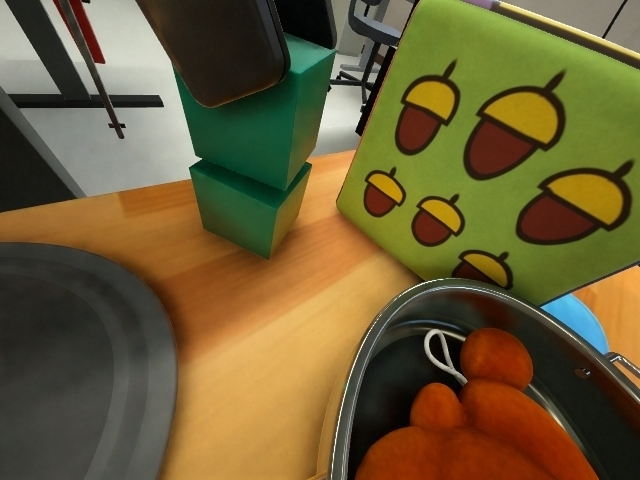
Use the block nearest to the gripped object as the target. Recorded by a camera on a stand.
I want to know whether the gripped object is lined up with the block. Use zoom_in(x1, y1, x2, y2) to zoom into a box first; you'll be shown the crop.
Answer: zoom_in(110, 20, 320, 230)
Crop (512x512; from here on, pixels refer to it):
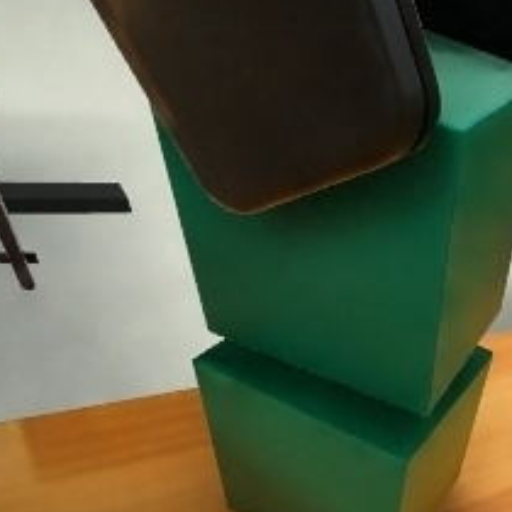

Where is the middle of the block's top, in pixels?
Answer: (361, 354)

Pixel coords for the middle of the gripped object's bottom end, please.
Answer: (372, 321)

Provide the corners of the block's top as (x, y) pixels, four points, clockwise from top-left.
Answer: (187, 358), (326, 270), (496, 351), (407, 463)

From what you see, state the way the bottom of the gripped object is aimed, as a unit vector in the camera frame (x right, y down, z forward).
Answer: [-0.22, 0.59, 0.77]

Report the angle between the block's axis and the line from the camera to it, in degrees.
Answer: 54

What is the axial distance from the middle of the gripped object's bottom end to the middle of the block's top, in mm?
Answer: 2.7

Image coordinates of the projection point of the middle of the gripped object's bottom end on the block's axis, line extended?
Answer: (362, 337)

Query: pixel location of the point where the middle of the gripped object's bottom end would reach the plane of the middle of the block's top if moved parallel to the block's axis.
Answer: (371, 337)

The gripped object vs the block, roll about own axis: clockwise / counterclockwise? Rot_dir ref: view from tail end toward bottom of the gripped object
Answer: Counterclockwise

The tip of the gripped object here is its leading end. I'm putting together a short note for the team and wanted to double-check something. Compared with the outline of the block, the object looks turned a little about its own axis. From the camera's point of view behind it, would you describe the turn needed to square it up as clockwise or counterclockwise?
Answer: Clockwise

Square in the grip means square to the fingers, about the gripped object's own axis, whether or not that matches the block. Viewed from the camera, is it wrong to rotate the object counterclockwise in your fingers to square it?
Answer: Yes

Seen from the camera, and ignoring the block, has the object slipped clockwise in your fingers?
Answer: No

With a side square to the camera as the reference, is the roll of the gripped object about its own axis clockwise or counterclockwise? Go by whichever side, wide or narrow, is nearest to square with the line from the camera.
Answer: Clockwise

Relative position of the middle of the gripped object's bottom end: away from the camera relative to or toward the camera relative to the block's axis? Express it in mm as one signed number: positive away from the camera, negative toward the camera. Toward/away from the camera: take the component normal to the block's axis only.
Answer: +4.2

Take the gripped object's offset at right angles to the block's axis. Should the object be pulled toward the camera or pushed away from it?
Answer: pulled
